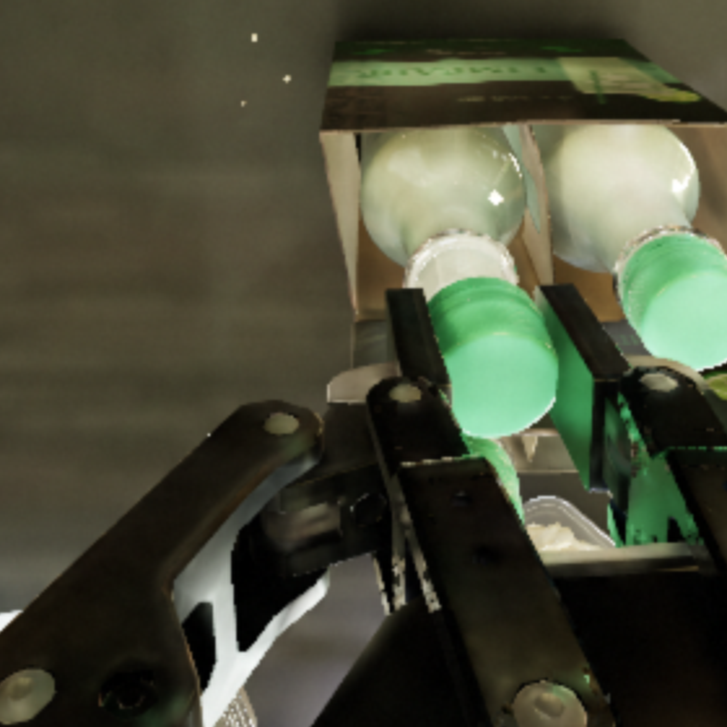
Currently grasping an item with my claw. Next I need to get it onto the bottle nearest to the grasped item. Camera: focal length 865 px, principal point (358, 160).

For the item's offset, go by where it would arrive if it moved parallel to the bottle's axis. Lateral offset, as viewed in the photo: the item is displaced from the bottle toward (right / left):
Right
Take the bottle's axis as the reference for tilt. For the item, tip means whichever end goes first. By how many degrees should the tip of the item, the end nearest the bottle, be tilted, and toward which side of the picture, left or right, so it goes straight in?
2.7° to the right
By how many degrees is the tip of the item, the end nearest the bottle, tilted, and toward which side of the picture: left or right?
2.7° to the left
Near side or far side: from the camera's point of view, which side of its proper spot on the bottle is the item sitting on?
Near side
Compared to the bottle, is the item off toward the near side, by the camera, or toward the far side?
Toward the near side, 5 mm.
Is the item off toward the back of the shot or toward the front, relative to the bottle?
Toward the front
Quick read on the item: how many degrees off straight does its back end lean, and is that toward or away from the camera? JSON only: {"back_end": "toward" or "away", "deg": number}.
{"back_end": "away", "deg": 4.6}
